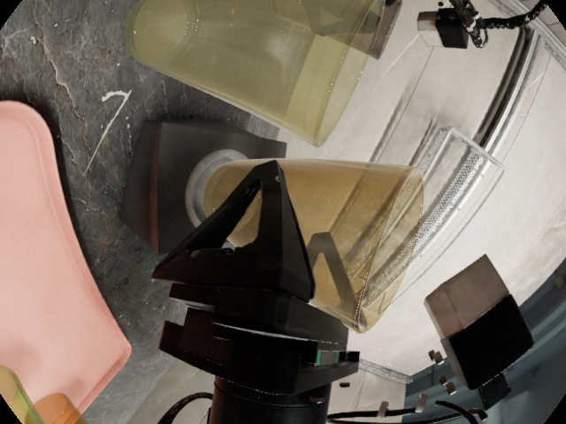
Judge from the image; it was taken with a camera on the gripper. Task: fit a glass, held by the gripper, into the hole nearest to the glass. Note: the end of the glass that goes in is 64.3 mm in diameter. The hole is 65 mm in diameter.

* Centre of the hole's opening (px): (226, 194)
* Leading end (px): (233, 196)
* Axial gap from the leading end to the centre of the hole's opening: 4.8 mm
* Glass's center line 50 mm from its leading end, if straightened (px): (275, 208)
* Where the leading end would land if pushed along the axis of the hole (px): (230, 195)

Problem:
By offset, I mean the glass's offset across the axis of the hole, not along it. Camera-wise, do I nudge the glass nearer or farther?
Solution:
nearer

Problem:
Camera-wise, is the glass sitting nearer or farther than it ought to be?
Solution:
farther

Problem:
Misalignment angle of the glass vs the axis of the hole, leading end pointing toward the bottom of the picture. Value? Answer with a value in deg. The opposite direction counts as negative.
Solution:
-2.3
